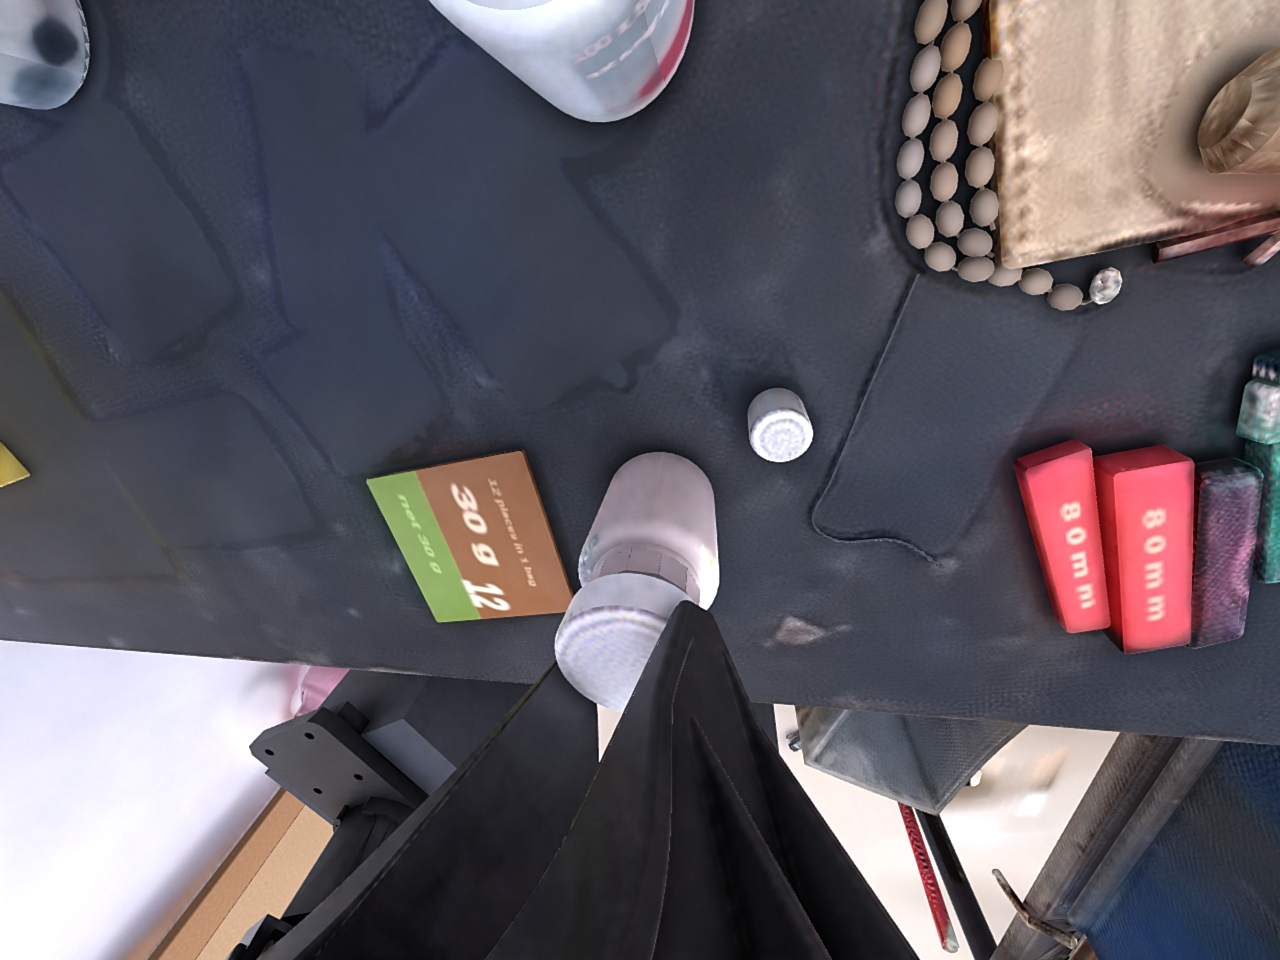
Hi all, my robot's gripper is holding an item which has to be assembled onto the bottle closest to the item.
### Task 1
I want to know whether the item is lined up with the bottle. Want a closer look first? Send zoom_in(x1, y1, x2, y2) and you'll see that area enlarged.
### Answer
zoom_in(520, 480, 730, 690)
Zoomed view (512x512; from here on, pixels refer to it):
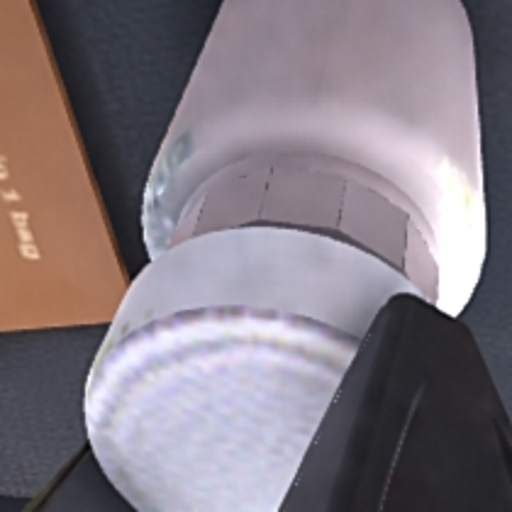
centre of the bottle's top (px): (291, 338)
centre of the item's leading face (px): (288, 356)
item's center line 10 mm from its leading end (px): (270, 428)
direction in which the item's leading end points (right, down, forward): [0.18, -0.46, 0.87]
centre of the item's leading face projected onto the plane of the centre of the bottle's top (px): (292, 336)
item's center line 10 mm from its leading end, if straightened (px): (274, 427)
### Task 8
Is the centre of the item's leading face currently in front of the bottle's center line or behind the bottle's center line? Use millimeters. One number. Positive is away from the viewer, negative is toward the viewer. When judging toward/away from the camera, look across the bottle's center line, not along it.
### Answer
-0.3
